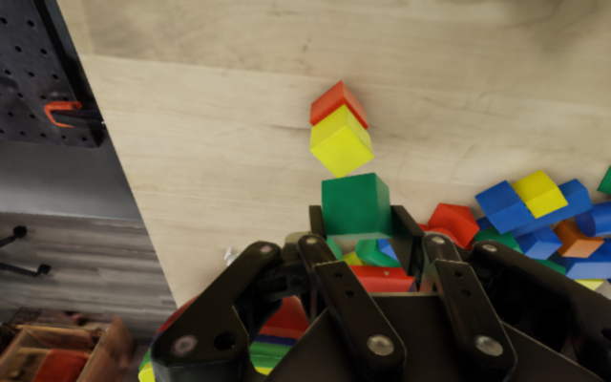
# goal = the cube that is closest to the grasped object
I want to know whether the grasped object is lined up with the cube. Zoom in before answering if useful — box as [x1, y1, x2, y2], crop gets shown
[240, 100, 440, 300]
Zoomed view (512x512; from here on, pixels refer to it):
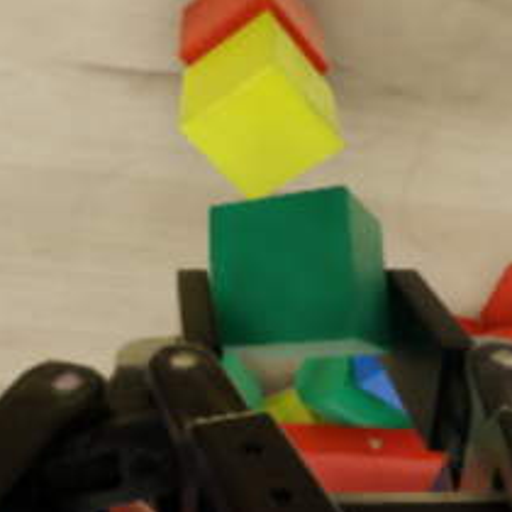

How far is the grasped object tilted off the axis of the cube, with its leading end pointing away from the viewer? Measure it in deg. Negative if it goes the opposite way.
-34

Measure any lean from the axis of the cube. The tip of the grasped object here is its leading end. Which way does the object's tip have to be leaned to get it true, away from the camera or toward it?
Away

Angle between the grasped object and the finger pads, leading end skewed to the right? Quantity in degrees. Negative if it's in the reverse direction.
0

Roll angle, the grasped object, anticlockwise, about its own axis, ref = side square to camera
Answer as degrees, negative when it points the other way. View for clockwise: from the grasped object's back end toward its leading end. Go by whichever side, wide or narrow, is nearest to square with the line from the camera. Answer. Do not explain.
18

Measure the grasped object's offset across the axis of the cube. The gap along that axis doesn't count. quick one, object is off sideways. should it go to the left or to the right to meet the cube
to the left

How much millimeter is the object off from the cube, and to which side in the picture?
6 mm to the right

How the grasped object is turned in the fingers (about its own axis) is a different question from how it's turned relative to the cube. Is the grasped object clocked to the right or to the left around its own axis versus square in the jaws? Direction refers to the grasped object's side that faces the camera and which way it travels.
Left

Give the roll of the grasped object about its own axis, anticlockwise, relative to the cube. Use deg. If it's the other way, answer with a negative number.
-13

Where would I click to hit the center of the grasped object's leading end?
(297, 213)

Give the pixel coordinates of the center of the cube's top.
(262, 139)

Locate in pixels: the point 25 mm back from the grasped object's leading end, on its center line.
(304, 330)

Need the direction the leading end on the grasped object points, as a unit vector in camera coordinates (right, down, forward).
[-0.01, -0.97, 0.26]

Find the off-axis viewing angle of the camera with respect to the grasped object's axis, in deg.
74°

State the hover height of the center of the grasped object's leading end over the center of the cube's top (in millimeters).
30 mm

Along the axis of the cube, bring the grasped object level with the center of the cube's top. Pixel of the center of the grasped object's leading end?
(287, 137)

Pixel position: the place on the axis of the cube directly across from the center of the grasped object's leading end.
(268, 215)
